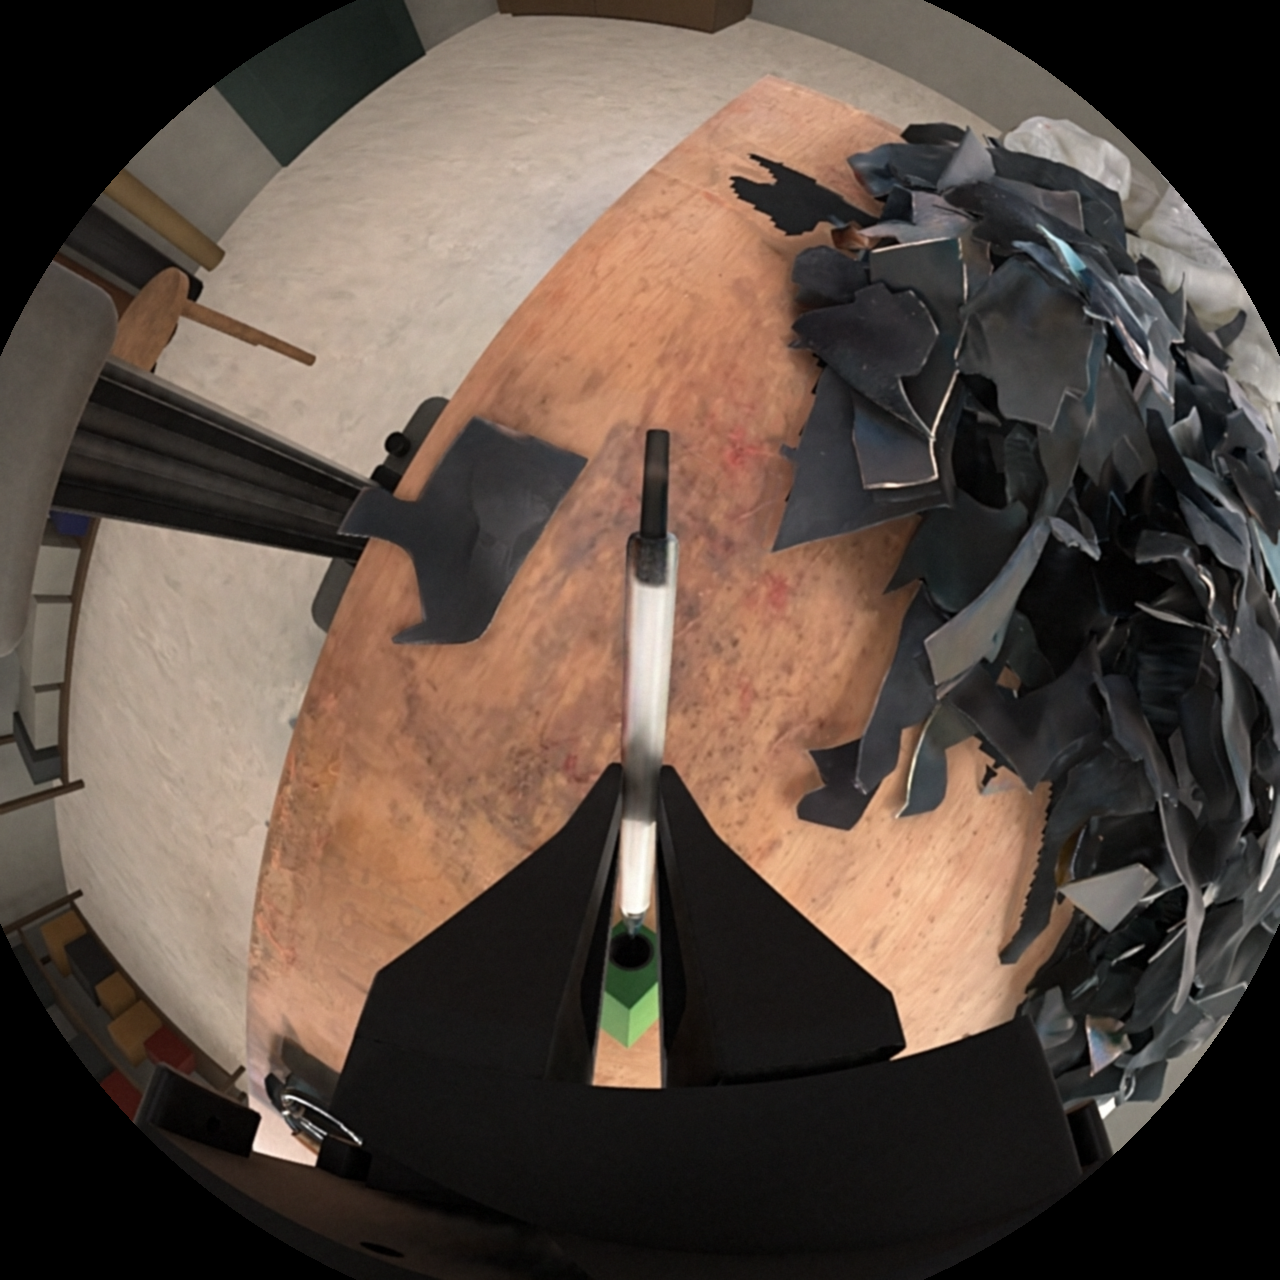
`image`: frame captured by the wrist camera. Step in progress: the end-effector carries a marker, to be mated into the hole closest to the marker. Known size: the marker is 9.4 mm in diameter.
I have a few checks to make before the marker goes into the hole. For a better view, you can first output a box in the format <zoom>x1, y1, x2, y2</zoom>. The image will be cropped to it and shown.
<zoom>560, 890, 670, 1000</zoom>
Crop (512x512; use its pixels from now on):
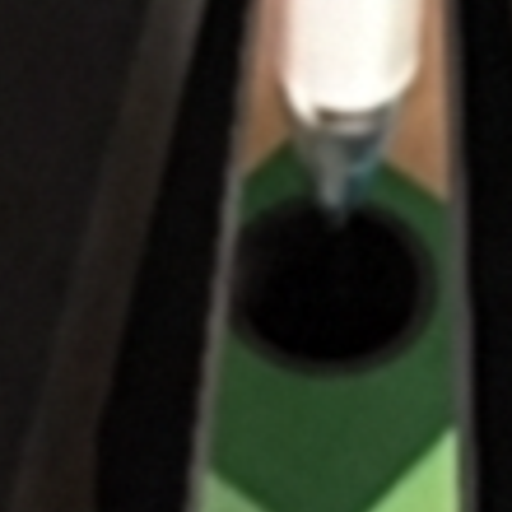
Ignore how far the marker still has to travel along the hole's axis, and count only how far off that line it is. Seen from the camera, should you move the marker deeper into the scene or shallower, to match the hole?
Shallower
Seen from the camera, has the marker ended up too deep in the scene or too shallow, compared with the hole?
Too deep
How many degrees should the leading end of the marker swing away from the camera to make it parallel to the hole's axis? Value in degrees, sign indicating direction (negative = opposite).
1
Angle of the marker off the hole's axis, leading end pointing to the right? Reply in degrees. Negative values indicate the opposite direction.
0
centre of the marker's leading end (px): (334, 228)
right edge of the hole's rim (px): (421, 287)
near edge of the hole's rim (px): (324, 363)
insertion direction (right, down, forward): [-0.03, 0.89, 0.45]
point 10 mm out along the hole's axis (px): (331, 222)
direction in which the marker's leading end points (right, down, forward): [-0.04, 0.90, 0.44]
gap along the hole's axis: 0.003 m
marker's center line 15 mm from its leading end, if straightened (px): (339, 128)
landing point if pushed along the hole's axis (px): (333, 244)
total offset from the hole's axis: 0.003 m
